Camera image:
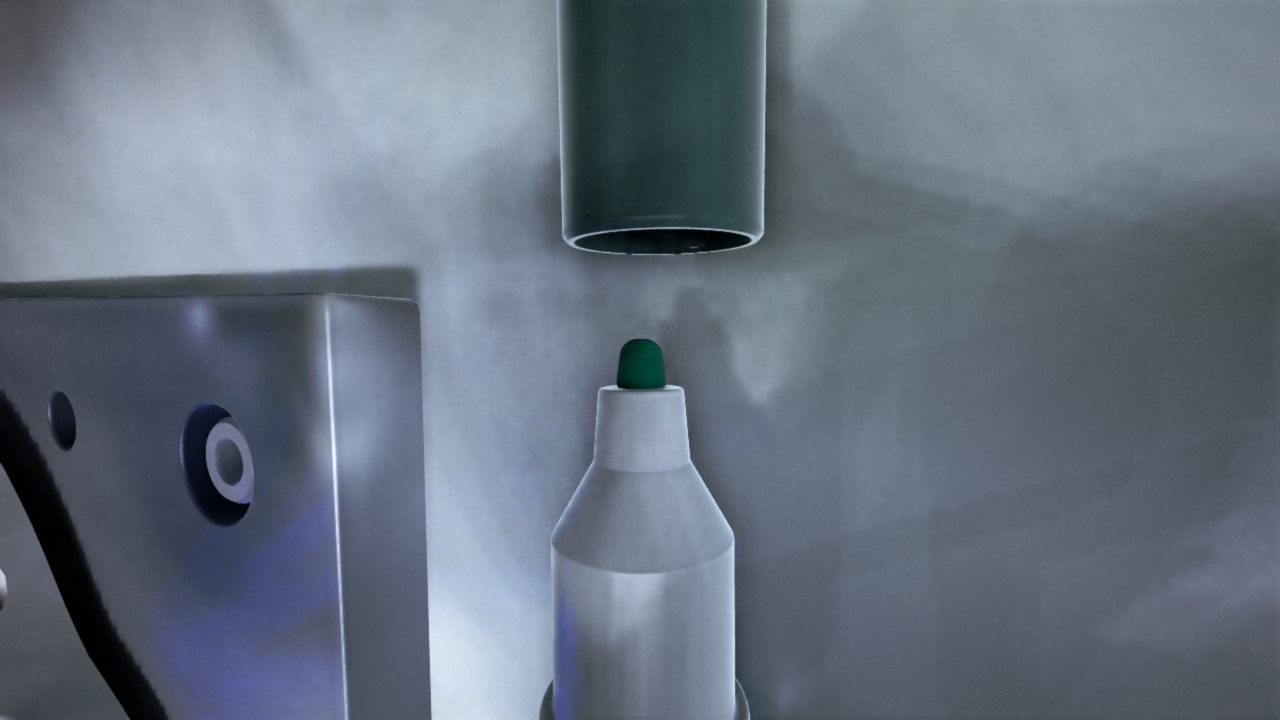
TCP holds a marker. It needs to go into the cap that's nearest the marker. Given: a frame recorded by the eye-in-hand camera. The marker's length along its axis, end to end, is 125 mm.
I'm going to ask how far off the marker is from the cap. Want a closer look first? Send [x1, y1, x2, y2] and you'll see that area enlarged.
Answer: [310, 40, 930, 660]
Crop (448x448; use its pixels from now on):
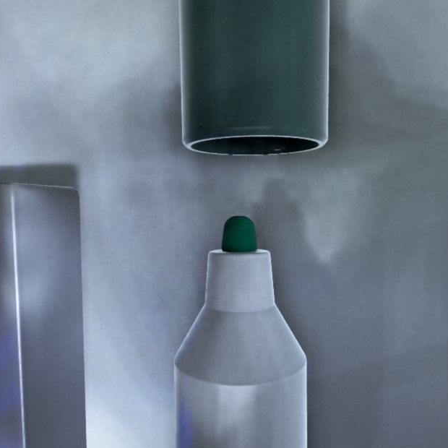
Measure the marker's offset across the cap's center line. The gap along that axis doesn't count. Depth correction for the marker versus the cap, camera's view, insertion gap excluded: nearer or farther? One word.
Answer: farther
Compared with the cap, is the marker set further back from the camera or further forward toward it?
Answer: Further forward
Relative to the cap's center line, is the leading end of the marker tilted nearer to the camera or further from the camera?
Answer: further
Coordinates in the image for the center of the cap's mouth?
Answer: (254, 147)
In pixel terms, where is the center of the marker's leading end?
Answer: (238, 215)
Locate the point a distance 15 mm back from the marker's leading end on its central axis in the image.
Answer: (239, 346)
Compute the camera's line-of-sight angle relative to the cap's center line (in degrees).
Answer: 82
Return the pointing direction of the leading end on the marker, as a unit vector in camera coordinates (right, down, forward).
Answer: [-0.01, -1.00, -0.02]
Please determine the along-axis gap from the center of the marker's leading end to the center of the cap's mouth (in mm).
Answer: 8
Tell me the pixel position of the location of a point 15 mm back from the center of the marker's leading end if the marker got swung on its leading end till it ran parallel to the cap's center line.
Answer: (240, 342)
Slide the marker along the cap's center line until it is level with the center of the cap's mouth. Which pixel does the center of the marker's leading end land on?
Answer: (238, 143)
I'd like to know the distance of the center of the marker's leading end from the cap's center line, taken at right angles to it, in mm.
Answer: 4
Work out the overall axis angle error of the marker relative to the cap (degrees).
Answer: 4
